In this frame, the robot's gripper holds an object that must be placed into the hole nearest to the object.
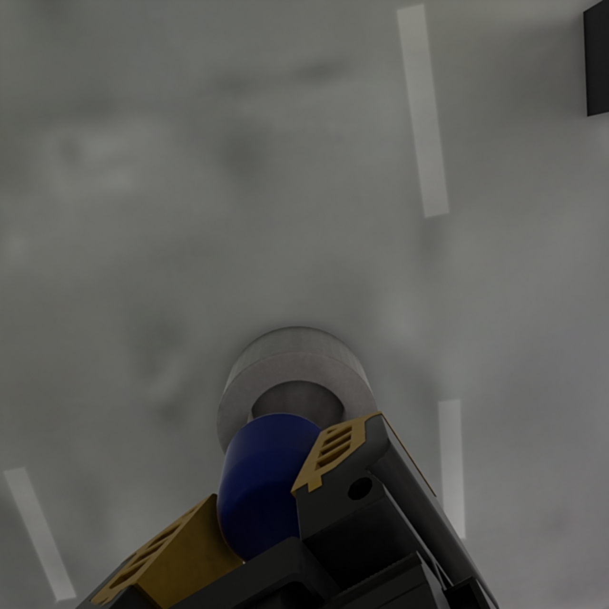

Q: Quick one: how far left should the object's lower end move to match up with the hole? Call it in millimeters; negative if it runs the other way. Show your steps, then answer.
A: Leading end at [280, 459], hole at [298, 427]
Gap along the axis ≈ 16.7 mm
Pushed straight in, it lands at [281, 437]
Its miss has a component of 16.5 px left
Scale that way ≈ 2.27 px/mm
Offset = 16.5 / 2.27 = 7.3 mm
=> -7.3
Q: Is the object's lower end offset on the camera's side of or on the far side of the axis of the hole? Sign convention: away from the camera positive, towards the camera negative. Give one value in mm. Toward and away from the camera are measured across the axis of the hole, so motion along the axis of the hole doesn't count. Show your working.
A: Leading end at [280, 459], hole at [298, 427]
Gap along the axis ≈ 16.7 mm
Pushed straight in, it lands at [281, 437]
Its miss has a component of 10.6 px away from the camera
Scale that way ≈ 2.03 px/mm
Offset = 10.6 / 2.03 = 5.2 mm
=> 5.2
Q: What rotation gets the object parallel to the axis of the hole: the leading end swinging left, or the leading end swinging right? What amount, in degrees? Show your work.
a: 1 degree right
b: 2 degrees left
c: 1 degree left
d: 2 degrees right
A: Leading end at [280, 459]
30 mm back along its center line: [280, 510]
If it were straight, that would be at [277, 510]
The difference has a component of 2.5 px right
At about 2.92 px/mm, that's 2.5 / 2.92 = 0.9 mm
Its rear end leans asin(0.9 / 30) = 2° that way, so its leading end points left
=> d
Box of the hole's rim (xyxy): [247, 380, 348, 471]
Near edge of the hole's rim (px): [299, 380]
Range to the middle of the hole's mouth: 20.6 cm
